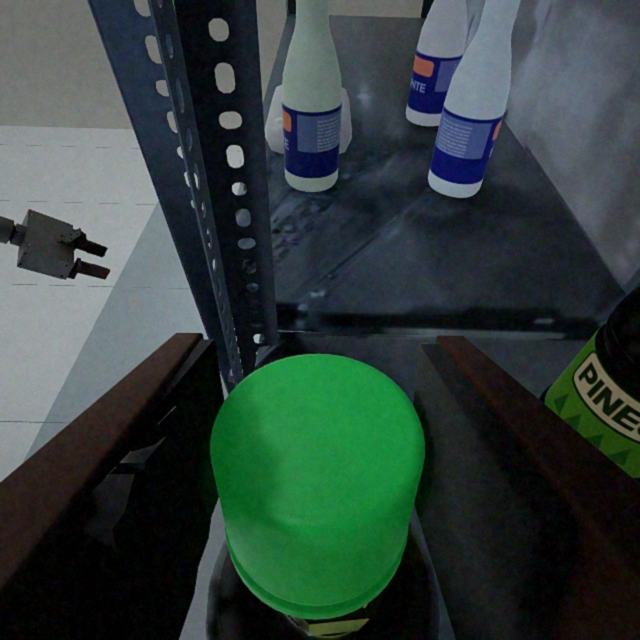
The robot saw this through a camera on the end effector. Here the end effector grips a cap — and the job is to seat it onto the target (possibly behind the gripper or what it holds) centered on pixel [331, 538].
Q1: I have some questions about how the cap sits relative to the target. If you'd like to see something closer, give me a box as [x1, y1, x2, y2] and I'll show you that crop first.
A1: [220, 350, 510, 640]
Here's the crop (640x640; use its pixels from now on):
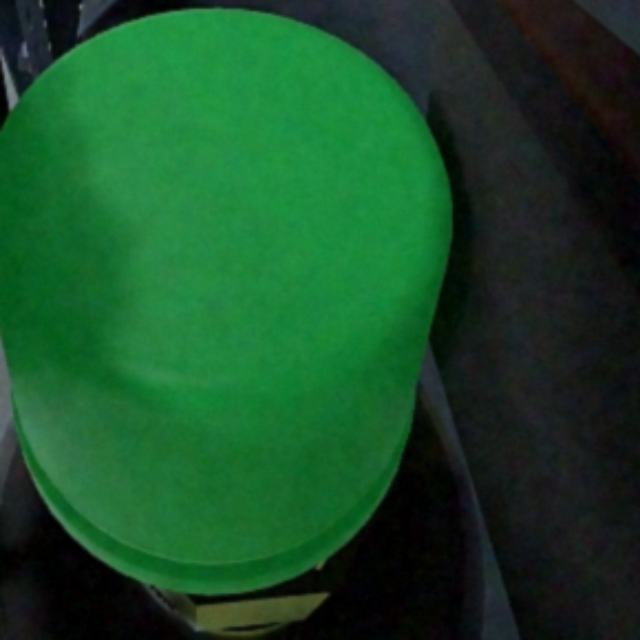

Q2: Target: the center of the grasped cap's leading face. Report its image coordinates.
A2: (213, 362)

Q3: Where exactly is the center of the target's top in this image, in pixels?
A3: (247, 415)

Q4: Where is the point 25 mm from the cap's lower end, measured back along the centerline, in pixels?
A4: (216, 159)

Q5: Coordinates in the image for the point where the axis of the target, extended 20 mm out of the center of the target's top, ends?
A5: (261, 329)

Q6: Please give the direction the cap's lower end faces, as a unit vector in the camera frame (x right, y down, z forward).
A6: [-0.01, 0.79, 0.62]

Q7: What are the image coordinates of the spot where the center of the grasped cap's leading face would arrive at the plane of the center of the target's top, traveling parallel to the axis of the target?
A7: (212, 378)

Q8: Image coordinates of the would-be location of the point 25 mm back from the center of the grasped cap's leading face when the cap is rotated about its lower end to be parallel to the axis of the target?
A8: (220, 225)

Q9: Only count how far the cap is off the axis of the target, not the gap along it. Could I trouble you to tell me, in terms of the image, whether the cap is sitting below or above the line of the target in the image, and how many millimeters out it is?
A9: Above, 3 mm

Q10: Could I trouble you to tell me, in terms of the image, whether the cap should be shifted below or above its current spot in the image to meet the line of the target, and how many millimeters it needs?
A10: Below, 3 mm

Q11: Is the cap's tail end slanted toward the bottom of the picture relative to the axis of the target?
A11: No

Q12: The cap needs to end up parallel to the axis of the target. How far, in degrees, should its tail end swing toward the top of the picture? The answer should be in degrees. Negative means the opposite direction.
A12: -10

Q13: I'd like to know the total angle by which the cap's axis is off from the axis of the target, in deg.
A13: 10°
